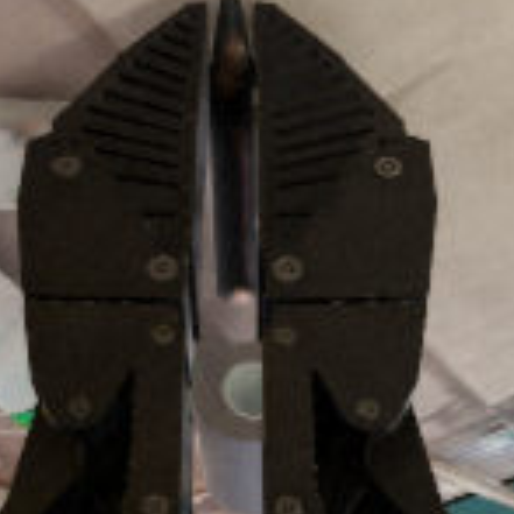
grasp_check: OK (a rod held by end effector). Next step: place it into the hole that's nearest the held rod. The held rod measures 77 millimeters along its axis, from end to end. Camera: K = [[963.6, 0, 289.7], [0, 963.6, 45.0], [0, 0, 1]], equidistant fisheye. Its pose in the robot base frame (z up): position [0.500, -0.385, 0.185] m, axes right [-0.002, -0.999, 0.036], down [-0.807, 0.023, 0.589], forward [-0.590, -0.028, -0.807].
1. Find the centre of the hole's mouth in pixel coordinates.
(254, 390)
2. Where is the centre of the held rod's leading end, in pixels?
(235, 292)
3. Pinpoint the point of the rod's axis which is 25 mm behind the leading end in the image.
(233, 207)
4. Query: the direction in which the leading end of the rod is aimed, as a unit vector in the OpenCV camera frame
[-0.01, 0.91, 0.42]
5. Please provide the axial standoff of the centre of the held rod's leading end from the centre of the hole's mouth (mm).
30.3 mm
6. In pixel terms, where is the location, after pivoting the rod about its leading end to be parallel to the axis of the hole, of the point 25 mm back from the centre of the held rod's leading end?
(230, 221)
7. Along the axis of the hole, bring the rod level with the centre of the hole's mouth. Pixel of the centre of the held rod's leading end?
(240, 364)
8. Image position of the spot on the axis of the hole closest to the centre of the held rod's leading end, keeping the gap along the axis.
(250, 319)
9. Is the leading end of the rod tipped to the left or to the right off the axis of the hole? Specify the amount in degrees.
Left, 1.8 degrees
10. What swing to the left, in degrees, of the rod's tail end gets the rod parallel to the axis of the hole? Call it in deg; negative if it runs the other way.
+1.8
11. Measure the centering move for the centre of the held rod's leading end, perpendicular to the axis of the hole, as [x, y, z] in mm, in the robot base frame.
[0.0, -3.5, 8.4]
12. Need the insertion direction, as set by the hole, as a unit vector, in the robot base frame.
[-1.00, 0.00, 0.00]
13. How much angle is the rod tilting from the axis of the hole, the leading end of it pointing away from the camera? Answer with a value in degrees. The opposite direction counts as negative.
-11.0
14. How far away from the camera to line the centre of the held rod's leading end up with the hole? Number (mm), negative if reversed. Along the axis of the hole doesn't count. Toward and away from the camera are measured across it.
-8.6
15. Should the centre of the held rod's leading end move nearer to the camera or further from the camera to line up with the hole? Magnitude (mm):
Nearer, 8.6 mm
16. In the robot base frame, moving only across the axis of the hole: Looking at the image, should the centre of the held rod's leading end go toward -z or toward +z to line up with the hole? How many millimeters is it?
+z, 8.4 mm
